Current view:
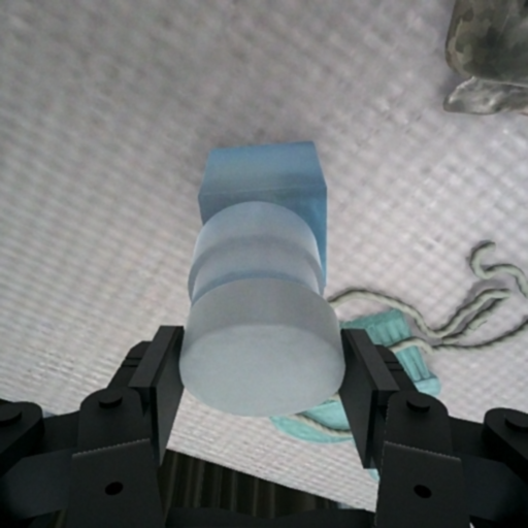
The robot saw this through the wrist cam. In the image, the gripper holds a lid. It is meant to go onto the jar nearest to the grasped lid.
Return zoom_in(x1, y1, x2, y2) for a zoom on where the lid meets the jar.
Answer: zoom_in(160, 200, 390, 430)
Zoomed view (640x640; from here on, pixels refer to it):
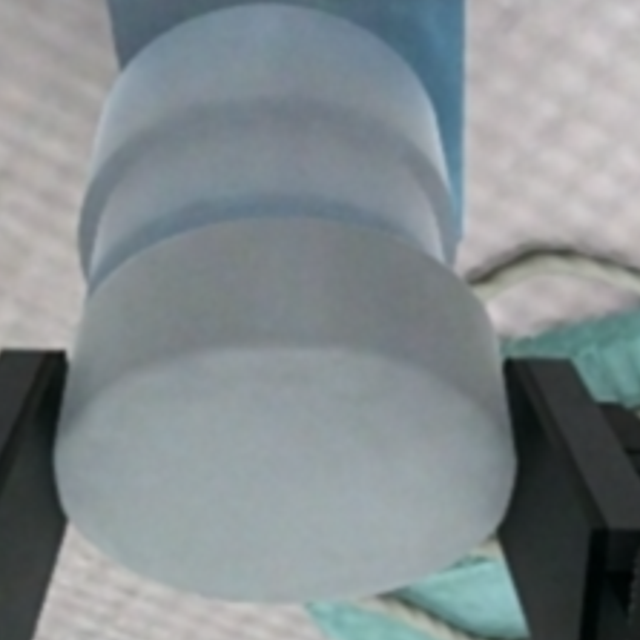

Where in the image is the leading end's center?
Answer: [285, 362]

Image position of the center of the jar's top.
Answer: [268, 338]

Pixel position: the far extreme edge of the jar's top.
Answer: [269, 464]

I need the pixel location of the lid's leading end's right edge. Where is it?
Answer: [496, 364]

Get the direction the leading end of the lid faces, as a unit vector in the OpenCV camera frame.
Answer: [0.01, -0.68, 0.73]

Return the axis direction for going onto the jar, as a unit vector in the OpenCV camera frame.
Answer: [-0.01, -0.58, 0.81]

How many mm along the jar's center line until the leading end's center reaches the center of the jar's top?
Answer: 3 mm

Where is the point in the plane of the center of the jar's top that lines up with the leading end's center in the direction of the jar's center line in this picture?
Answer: [285, 343]

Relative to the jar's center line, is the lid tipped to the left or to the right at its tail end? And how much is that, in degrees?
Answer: Left, 1.2°

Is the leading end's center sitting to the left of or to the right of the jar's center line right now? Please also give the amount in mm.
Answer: Right, 2 mm

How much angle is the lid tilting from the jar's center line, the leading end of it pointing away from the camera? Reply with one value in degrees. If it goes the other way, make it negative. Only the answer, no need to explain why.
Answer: -7.2

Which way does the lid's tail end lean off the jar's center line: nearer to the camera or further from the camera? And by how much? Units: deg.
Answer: Further, 7.2°

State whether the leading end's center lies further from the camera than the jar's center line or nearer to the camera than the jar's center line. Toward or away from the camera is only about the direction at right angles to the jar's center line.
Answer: Further
